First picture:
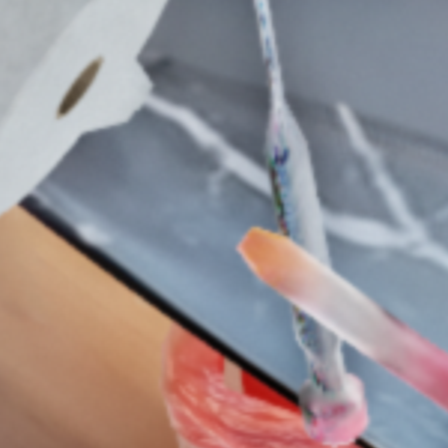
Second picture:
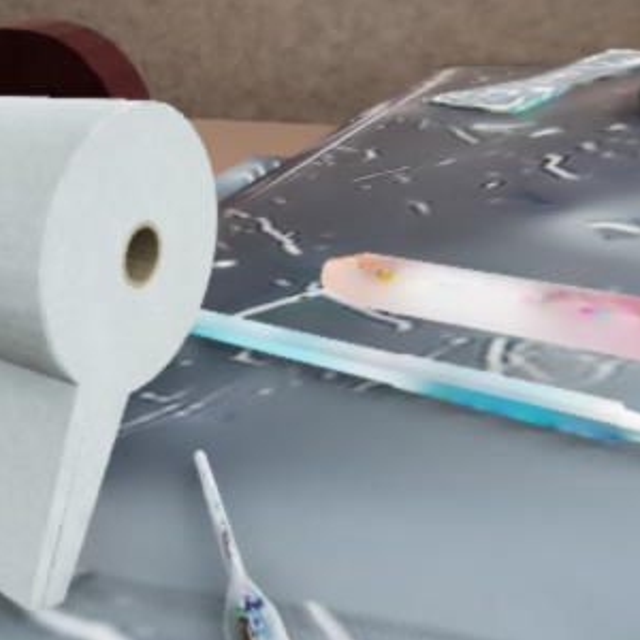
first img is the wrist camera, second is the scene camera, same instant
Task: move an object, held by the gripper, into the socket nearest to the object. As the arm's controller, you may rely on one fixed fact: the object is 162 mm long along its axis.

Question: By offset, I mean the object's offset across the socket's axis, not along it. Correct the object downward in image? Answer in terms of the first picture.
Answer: No
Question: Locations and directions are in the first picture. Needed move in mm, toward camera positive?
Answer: -1.7 mm
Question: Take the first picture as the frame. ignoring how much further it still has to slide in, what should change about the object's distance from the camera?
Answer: make it farther
